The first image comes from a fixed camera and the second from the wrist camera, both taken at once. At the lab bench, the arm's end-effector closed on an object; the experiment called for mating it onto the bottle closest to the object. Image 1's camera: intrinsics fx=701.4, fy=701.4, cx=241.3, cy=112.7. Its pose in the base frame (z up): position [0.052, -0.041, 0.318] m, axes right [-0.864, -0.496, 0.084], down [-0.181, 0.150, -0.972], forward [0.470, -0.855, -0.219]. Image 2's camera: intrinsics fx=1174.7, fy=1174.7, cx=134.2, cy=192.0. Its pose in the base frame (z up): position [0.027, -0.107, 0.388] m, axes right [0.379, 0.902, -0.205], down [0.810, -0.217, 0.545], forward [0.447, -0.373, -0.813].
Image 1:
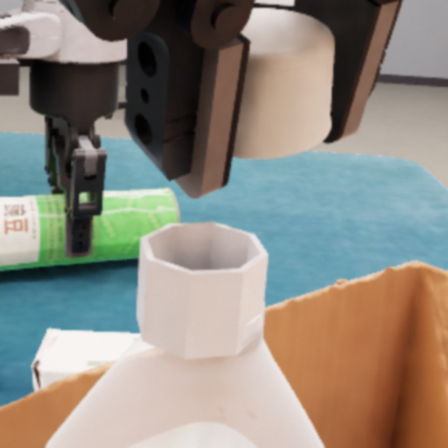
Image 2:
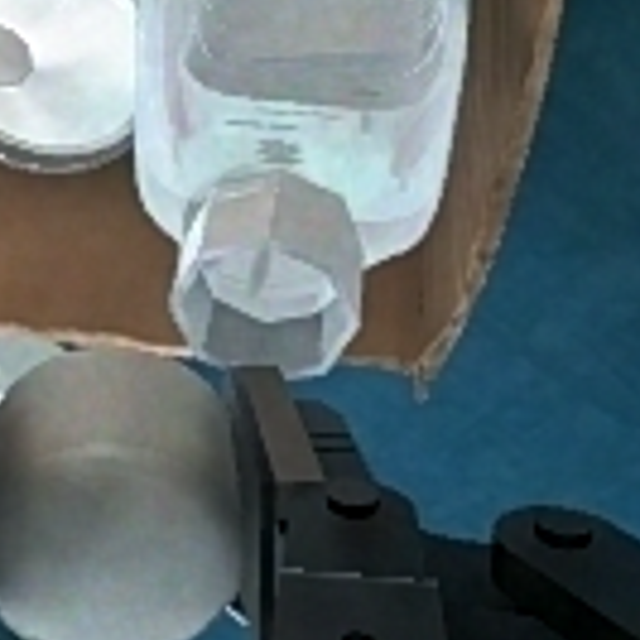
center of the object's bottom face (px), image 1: (256, 122)
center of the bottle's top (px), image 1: (203, 245)
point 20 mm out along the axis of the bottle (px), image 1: (210, 151)
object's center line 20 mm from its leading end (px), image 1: (257, 35)
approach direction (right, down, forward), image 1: [-0.08, 0.97, 0.22]
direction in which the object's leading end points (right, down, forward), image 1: [0.00, 0.89, 0.45]
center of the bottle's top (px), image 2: (262, 315)
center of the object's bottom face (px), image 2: (110, 450)
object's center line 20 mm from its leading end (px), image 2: (109, 561)
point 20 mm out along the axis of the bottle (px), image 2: (243, 416)
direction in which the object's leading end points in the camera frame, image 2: [-0.01, -0.43, 0.90]
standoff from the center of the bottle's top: 23.1 mm
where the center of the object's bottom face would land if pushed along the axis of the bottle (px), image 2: (146, 335)
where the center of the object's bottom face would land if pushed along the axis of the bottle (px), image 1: (247, 221)
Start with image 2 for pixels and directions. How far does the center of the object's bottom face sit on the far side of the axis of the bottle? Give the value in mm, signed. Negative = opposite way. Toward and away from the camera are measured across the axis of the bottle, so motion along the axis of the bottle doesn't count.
9.0
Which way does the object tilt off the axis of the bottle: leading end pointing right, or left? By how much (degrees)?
left, 11°
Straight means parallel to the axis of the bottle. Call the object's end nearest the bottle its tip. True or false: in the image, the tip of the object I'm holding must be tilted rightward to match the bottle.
True
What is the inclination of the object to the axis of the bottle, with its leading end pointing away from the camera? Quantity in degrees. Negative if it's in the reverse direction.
10
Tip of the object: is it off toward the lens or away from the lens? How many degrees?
Away from the lens, 10°
